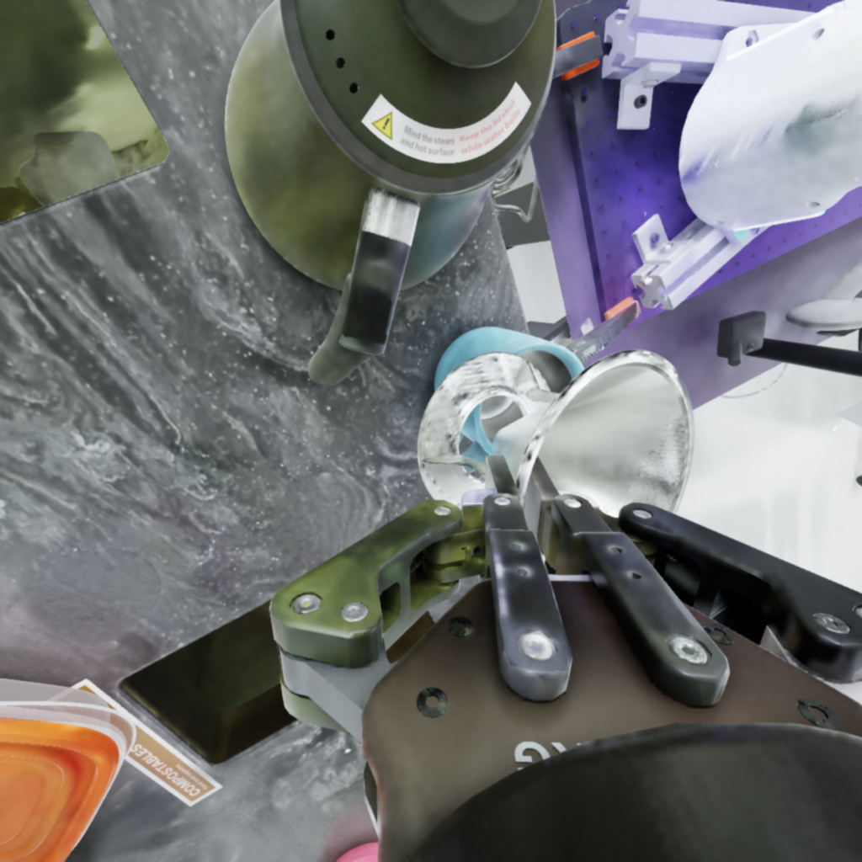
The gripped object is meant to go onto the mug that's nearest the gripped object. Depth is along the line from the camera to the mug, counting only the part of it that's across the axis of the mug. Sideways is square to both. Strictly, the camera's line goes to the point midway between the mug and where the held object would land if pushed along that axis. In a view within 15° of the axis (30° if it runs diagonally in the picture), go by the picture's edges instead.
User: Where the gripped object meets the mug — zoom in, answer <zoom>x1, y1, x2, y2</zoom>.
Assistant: <zoom>310, 210, 730, 630</zoom>
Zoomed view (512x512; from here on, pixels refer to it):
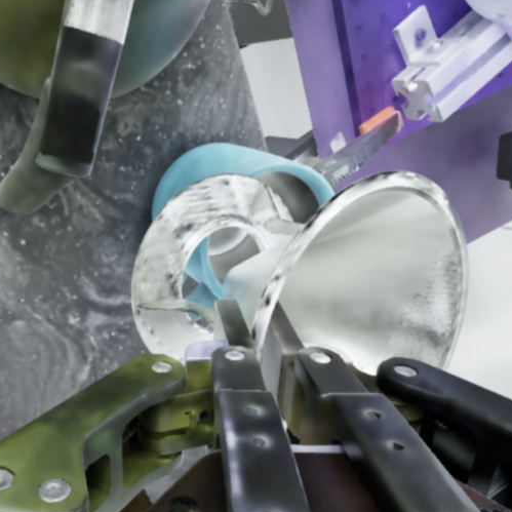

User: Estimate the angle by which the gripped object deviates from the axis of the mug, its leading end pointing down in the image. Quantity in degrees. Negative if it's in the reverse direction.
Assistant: +10

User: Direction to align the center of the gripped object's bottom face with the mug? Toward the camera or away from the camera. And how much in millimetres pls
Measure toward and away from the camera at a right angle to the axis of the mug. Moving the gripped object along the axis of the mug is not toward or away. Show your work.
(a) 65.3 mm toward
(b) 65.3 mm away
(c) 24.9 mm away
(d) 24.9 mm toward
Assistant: Leading end at (222, 277), mug at (274, 241)
Gap along the axis ≈ 16.2 mm
Pushed straight on, it lands at (208, 266)
Its miss has a component of 41.4 px toward the camera
Scale that way ≈ 1.66 px/mm
Offset = 41.4 / 1.66 = 24.9 mm
So: c

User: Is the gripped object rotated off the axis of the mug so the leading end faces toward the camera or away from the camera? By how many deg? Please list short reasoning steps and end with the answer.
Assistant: If it were straight, the gripped object would be seen about 33° from end-on
It's seen about 41° from end-on
Its back end leans 41 - 33 = 8° away from the camera, so its leading end points toward the camera
So: Toward, 8 degrees

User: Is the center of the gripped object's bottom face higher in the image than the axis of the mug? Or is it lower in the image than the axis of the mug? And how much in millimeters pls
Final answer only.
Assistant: Lower, 28.8 mm

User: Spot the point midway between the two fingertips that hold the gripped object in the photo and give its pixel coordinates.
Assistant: (244, 326)

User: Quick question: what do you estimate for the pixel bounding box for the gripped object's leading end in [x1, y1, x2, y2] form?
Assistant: [131, 174, 297, 374]

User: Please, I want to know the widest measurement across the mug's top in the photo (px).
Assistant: 160 px

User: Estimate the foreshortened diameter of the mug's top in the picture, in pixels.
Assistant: 131 px

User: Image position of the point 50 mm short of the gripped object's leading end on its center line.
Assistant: (301, 309)

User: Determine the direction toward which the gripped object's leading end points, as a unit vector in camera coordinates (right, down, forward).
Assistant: [-0.50, -0.23, 0.84]

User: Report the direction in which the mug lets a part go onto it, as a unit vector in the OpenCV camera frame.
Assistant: [-0.30, -0.32, 0.90]

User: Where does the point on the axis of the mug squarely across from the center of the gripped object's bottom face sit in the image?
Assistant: (291, 250)

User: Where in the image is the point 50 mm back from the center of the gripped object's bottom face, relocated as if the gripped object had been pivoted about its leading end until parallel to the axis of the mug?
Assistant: (277, 321)
